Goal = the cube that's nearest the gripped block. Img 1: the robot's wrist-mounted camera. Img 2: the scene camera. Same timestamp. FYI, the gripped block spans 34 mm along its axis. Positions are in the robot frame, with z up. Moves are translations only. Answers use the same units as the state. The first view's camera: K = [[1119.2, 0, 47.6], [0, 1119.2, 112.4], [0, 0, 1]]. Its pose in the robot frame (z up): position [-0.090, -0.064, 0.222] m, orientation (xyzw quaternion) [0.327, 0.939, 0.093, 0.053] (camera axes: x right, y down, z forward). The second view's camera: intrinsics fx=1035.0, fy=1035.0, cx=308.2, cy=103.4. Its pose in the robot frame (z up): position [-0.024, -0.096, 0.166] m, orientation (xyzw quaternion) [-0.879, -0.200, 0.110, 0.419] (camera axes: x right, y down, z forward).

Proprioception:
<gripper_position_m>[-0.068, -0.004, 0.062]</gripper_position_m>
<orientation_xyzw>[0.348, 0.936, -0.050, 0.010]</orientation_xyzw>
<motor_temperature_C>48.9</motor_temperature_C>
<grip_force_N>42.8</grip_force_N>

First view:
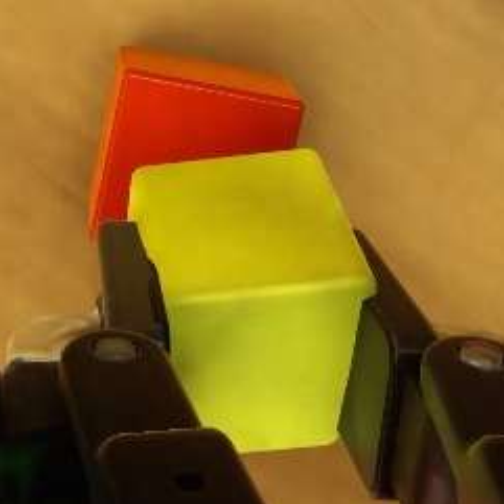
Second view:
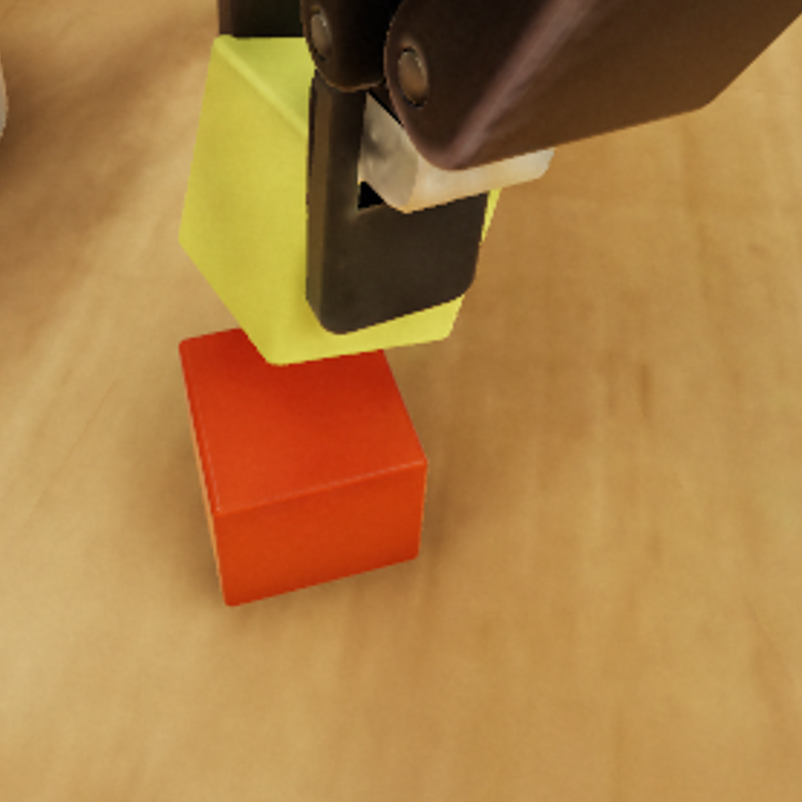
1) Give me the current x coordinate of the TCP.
-0.068

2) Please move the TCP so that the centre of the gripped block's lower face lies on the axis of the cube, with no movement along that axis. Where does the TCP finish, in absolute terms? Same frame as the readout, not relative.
[-0.069, -0.007, 0.062]

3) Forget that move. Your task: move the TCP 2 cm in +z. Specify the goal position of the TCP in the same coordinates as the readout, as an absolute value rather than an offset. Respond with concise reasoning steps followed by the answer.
Now at [-0.068, -0.004, 0.062]
Move by [0.000, 0.000, 0.020]
x: -0.068 + 0.000 = -0.068
y: -0.004 + 0.000 = -0.004
z: 0.062 + 0.020 = 0.082
Final answer: [-0.068, -0.004, 0.082]
